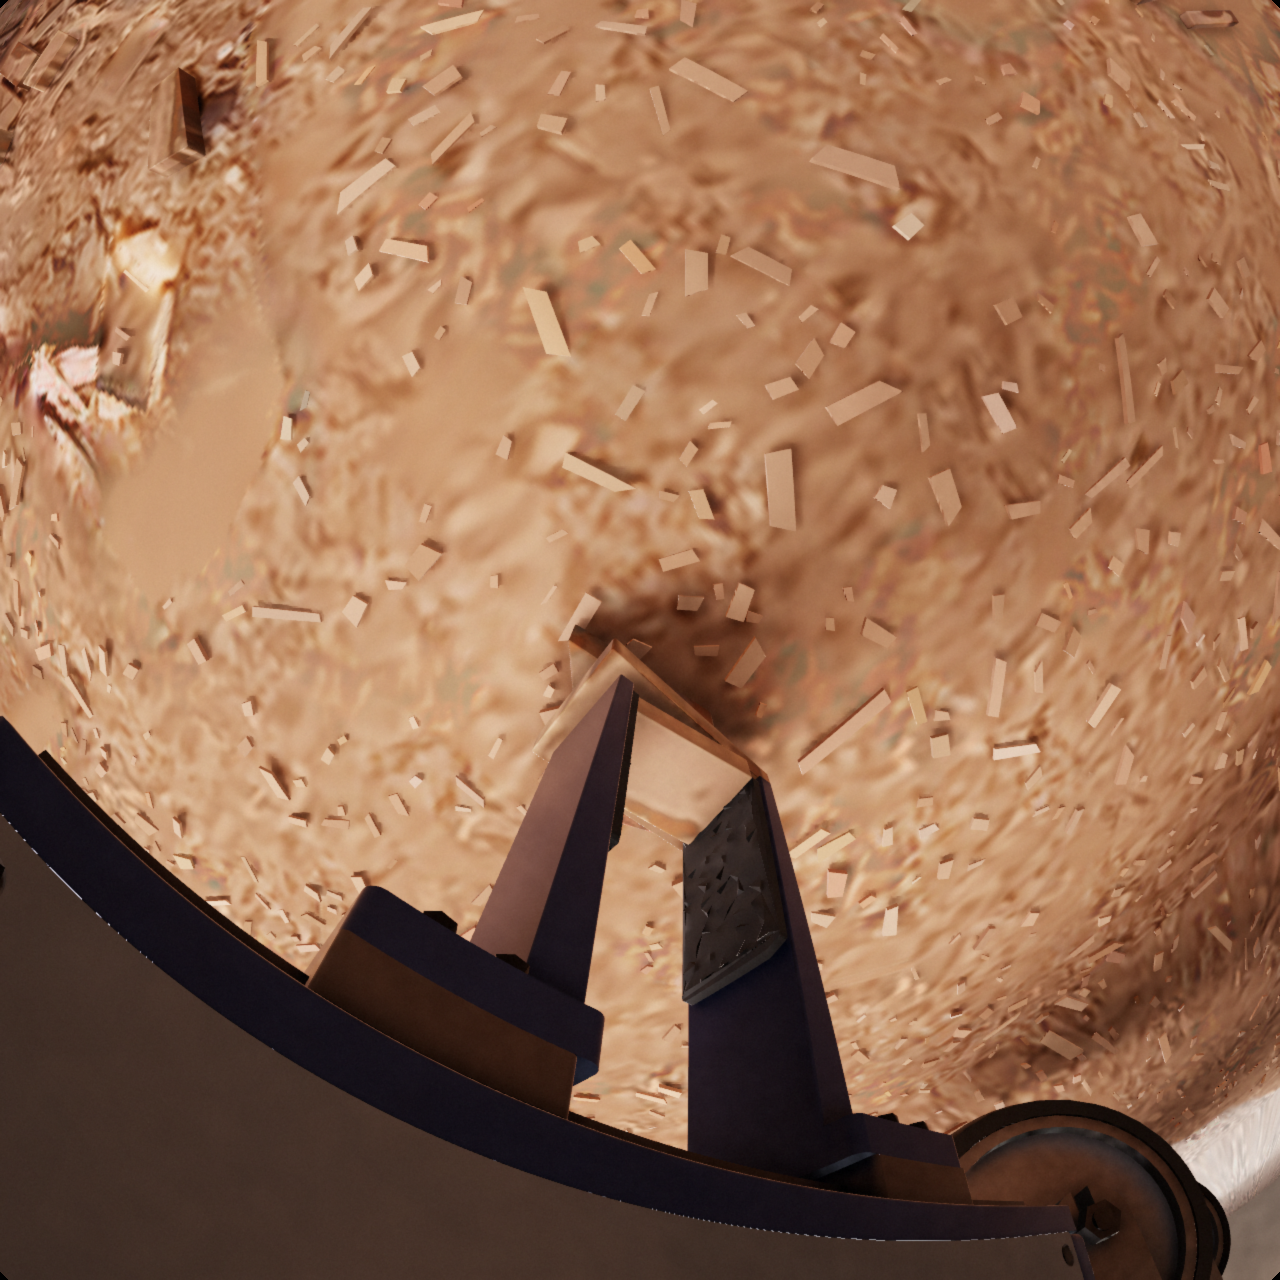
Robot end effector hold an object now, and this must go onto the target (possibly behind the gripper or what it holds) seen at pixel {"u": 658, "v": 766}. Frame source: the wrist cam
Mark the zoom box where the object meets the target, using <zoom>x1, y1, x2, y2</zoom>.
<zoom>450, 450, 900, 900</zoom>
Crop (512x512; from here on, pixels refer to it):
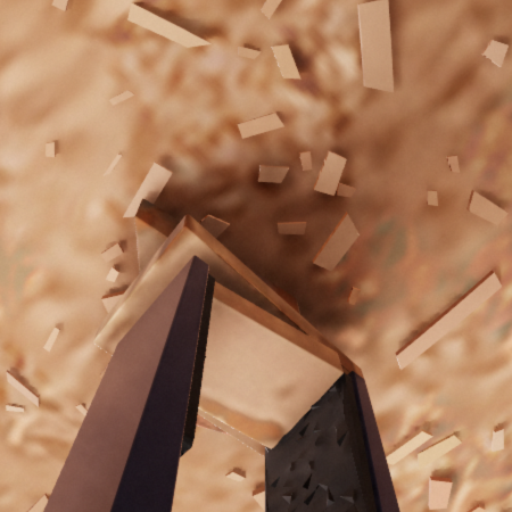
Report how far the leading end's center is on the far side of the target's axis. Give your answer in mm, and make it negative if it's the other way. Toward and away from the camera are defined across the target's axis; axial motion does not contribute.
-2.6
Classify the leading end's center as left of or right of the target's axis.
Right
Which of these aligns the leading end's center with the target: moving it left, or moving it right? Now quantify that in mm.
Left, 1.1 mm
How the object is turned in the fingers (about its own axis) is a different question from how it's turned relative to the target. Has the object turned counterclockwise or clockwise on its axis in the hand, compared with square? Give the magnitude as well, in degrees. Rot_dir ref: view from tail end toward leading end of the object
Counterclockwise, 4°
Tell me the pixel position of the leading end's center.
(242, 355)
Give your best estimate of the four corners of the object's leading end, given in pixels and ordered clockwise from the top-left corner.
(208, 270), (338, 353), (271, 430), (145, 356)
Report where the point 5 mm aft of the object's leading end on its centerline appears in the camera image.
(242, 367)
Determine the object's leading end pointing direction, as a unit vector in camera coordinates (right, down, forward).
[0.01, -0.30, 0.95]
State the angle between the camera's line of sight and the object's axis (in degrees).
29°
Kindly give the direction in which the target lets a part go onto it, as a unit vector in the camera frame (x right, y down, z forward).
[0.02, -0.30, 0.95]
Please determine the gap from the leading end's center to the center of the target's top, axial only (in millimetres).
2.9 mm
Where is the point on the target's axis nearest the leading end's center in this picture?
(237, 366)
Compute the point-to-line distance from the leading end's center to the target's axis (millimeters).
2.8 mm
